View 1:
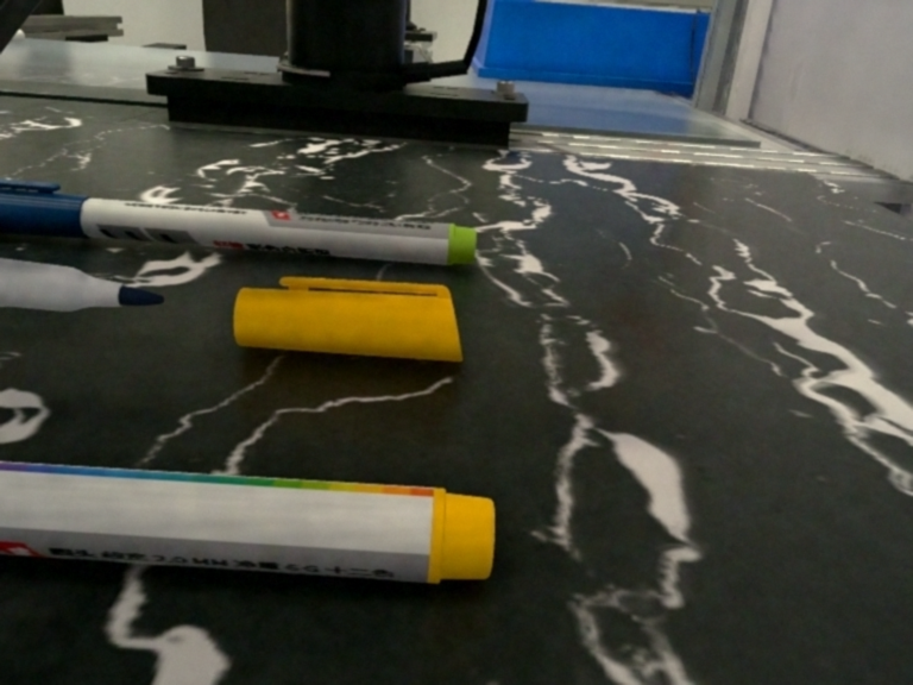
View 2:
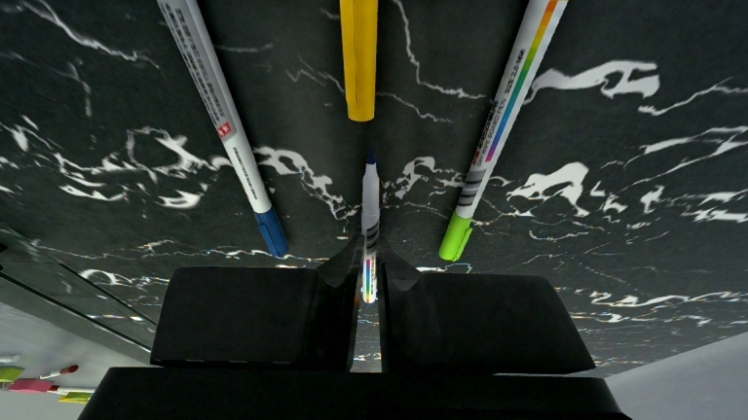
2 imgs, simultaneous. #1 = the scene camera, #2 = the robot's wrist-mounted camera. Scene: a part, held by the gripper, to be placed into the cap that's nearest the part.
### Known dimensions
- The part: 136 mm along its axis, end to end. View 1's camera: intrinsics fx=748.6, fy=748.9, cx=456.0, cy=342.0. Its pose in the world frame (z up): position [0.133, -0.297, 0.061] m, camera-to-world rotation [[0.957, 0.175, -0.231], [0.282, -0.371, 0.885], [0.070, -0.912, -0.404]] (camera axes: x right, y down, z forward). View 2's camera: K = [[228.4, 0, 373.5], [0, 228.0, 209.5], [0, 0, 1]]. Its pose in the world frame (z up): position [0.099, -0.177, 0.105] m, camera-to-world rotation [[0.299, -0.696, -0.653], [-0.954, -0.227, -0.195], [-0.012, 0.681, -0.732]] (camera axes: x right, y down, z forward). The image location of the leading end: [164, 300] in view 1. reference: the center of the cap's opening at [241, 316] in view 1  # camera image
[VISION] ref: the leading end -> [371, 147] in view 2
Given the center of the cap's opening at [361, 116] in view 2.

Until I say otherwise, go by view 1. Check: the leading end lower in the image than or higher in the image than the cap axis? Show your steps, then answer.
Leading end at [164, 300], cap at [241, 316]
Gap along the axis ≈ 12.3 mm
Pushed straight in, it lands at [233, 304]
Its miss has a component of 12.2 px up in the image
Scale that way ≈ 5.45 px/mm
Offset = 12.2 / 5.45 = 2.2 mm
So: Higher

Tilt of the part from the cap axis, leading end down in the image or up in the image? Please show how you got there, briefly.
Leading end at [164, 300]
20 mm back along its center line: [50, 287]
If it were straight, that would be at [51, 293]
The difference has a component of 5.8 px up in the image
At about 5.61 px/mm, that's 5.8 / 5.61 = 1.0 mm
Its tail end leans asin(1.0 / 20) = 3° that way, so its leading end points down in the image
So: Down

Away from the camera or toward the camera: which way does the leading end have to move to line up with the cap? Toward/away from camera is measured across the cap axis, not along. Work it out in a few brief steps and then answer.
View 1: leading end at [164, 300], cap at [241, 316]
View 2: leading end at [371, 147], cap at [361, 116]
Let g be the gap along the axis, d the offset away from view 1's camera, and s the offset downward in view 1
s ≈ -2.2 mm
In view 1 it looks 13.4 mm out along the axis: 0.97 g - 0.25 d = 13.4
In view 2 it looks 4.3 mm across the axis (right is positive): -0.9 d + 0.44 s = 4.3
Solving: g = 12.3 mm, d = -5.9 mm
So: Away
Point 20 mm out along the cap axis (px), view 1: [133, 310]
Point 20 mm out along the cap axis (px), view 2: [362, 157]
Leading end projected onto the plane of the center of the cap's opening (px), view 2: [371, 120]

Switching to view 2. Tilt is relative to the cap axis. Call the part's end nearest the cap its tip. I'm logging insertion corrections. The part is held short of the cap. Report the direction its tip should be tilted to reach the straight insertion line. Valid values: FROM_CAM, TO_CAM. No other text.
TO_CAM

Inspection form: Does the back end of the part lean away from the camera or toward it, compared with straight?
The back end leans 3° toward the camera.
